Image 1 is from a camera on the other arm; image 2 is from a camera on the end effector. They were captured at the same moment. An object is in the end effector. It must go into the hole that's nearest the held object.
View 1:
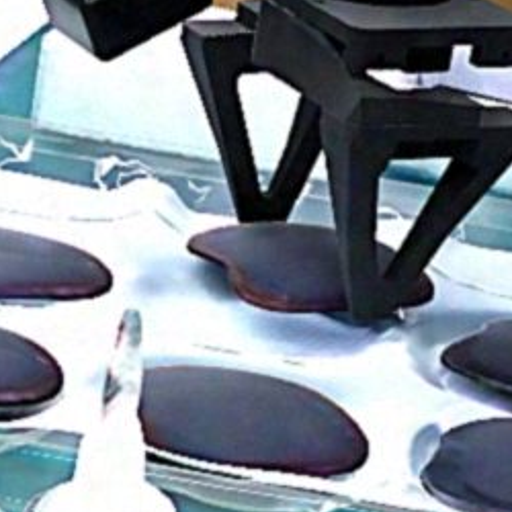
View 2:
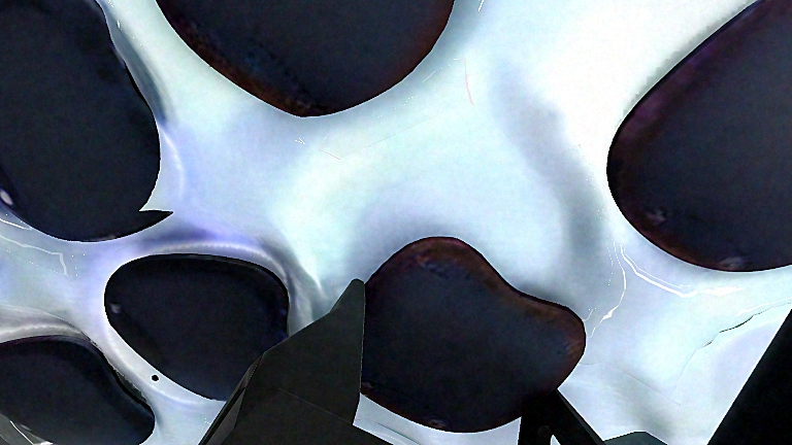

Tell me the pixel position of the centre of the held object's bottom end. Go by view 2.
(451,343)
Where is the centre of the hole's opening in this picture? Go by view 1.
(266,303)
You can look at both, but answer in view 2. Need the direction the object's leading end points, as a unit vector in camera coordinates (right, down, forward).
[0.11, -0.50, 0.86]
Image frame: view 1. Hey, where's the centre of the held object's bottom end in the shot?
(307,272)
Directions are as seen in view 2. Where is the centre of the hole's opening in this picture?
(456,272)
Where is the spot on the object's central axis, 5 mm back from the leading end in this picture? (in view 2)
(451,353)
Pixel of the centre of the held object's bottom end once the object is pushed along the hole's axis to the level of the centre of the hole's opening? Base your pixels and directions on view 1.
(304,287)
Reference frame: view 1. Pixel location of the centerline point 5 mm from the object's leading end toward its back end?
(310,259)
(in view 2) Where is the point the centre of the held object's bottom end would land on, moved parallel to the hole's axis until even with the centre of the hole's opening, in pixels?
(452,331)
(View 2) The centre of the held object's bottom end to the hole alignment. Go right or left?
Right
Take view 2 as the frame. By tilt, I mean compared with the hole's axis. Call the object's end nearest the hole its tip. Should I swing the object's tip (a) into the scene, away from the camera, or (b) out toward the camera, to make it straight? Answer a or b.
b
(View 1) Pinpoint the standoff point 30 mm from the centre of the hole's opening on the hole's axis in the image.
(283,219)
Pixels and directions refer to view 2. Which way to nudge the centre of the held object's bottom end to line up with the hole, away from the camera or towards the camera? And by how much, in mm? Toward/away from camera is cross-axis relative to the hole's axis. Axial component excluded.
26.2 mm towards
